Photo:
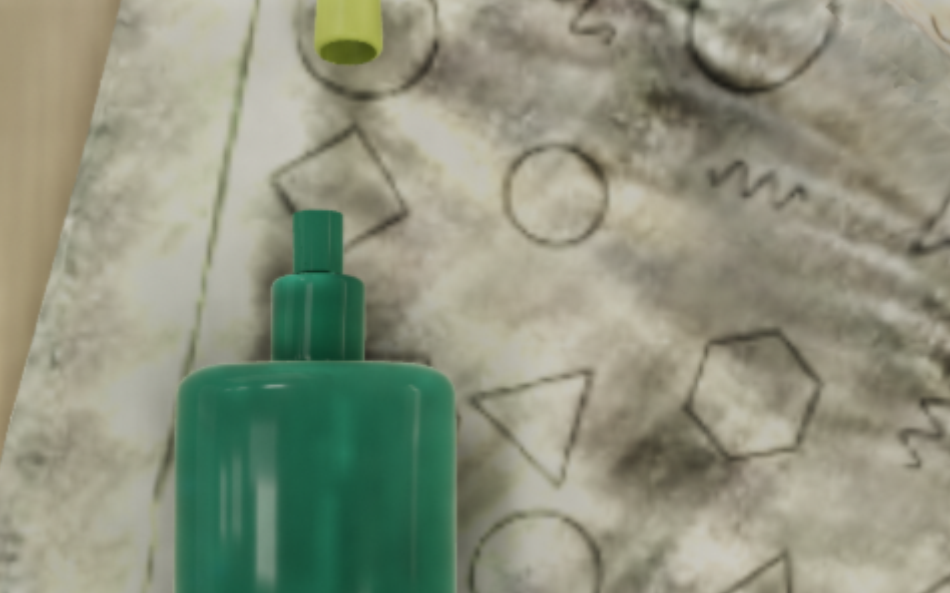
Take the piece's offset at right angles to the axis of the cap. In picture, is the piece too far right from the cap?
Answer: No
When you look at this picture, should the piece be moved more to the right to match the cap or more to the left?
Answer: right
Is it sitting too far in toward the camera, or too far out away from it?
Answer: Too far in toward the camera
